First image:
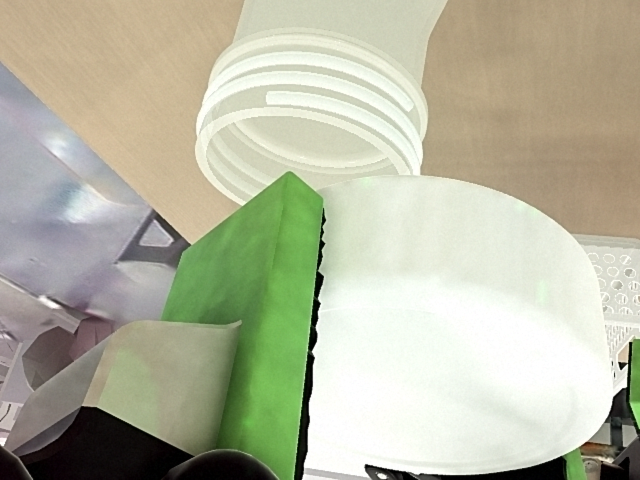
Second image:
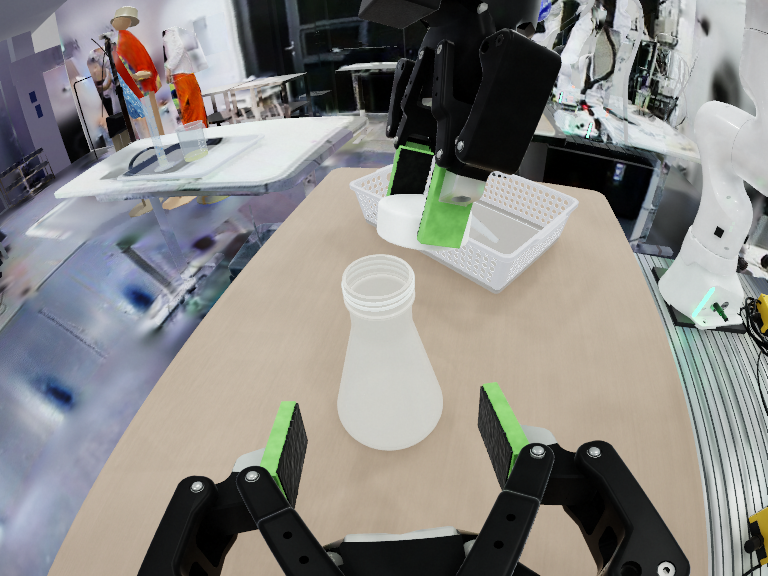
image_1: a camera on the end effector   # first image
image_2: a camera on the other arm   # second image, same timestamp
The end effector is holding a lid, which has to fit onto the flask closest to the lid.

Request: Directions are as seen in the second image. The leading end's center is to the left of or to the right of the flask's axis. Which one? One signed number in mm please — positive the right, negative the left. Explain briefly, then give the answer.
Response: Leading end at [422, 234], flask at [377, 274]
Gap along the axis ≈ 28.5 mm
Pushed straight on, it lands at [422, 271]
Its miss has a component of 45.1 px to the right
Scale that way ≈ 1.56 px/mm
Offset = 45.1 / 1.56 = 28.9 mm
Answer: 28.9

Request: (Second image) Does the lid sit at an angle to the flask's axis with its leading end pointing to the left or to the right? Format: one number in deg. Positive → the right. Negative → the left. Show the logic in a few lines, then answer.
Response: Leading end at [422, 234]
10 mm back along its center line: [424, 218]
If it were straight, that would be at [422, 219]
The difference has a component of 2.2 px to the right
At about 1.72 px/mm, that's 2.2 / 1.72 = 1.3 mm
Its back end leans asin(1.3 / 10) = 7° that way, so its leading end points to the left
Answer: -7

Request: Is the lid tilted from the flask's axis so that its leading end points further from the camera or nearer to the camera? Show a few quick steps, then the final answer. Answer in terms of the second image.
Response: If it were straight, the lid would be seen about 57° from end-on
It's seen about 71° from end-on
Its back end leans 71 - 57 = 14° further from the camera, so its leading end points nearer to the camera
Answer: Nearer

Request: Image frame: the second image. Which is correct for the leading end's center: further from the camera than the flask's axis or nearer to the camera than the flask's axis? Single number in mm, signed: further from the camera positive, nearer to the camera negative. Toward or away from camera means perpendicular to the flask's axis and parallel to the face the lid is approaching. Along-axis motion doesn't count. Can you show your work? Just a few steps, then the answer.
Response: The second image: leading end at [422, 234], flask at [377, 274]
The first image: leading end at [414, 296], flask at [302, 176]
Let g be the gap along the axis, d the offset away from the second image's camera, and s the offset to the right in the second image
s ≈ 28.8 mm
In the second image it looks 21.3 mm out along the axis: 0.78 g + 0.62 d - 0.05 s = 21.3
In the first image it looks 14.9 mm out along the axis: 0.86 g - 0.39 d - 0.32 s = 14.9
Solving: g = 28.4 mm, d = 0.9 mm
Answer: 0.9
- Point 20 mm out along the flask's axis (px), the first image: [283, 263]
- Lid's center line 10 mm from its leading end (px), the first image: [408, 350]
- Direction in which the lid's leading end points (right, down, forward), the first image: [0.18, -0.75, 0.64]
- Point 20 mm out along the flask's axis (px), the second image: [375, 249]
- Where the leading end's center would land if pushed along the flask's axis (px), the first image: [431, 149]
